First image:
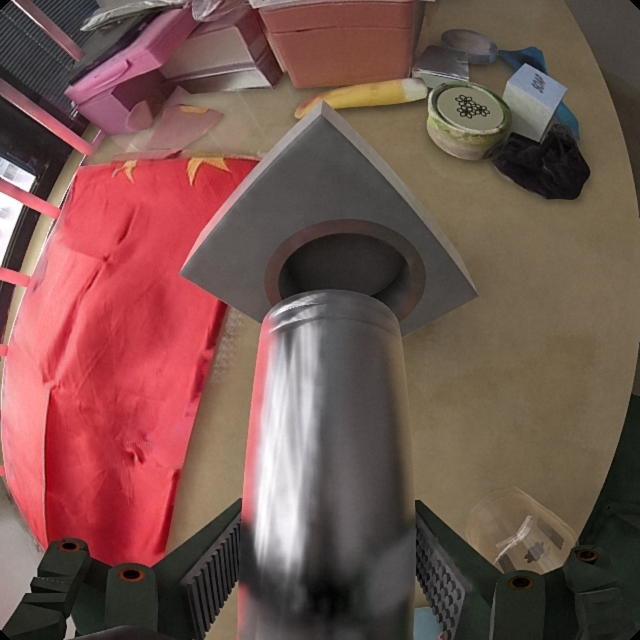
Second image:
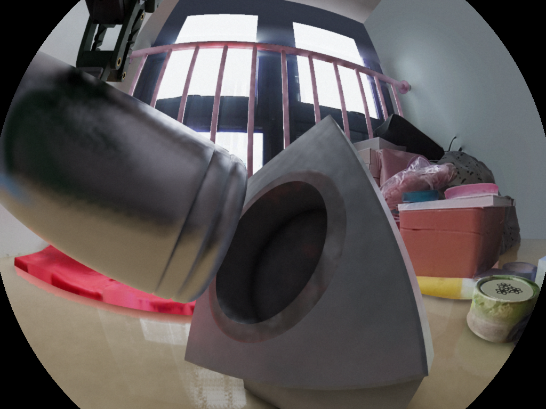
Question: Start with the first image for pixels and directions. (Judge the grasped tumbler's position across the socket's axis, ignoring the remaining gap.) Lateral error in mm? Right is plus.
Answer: -7.6 mm

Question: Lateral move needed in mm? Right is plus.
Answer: 7.6 mm

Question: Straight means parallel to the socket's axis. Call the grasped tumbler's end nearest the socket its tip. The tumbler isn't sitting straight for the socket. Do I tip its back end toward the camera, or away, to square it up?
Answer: Toward

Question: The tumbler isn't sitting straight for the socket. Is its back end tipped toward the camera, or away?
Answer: Away

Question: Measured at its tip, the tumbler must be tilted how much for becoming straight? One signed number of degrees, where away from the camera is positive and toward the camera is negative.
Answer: +7.3°

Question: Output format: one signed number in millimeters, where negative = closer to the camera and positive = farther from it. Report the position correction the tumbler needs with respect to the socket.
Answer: -5.7

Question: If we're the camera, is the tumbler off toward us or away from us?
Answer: away from us
